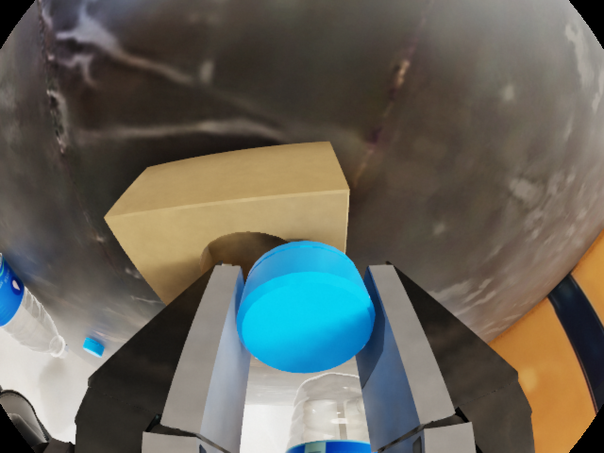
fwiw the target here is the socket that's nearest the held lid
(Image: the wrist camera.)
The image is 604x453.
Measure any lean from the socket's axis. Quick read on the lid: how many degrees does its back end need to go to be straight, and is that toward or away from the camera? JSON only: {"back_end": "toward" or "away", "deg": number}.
{"back_end": "away", "deg": 21}
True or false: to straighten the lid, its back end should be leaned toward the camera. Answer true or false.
false
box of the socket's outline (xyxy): [199, 231, 310, 303]
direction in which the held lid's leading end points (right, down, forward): [-0.04, -0.33, 0.94]
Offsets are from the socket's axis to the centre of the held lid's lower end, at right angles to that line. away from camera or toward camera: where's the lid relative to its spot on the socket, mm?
toward camera, 2 mm
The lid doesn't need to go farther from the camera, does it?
Yes, it does.
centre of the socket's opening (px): [254, 273]
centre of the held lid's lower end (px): [303, 293]
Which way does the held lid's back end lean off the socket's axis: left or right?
left
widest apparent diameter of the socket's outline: 111 px
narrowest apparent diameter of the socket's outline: 70 px
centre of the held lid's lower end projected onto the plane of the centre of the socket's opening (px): [302, 271]
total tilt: 21°
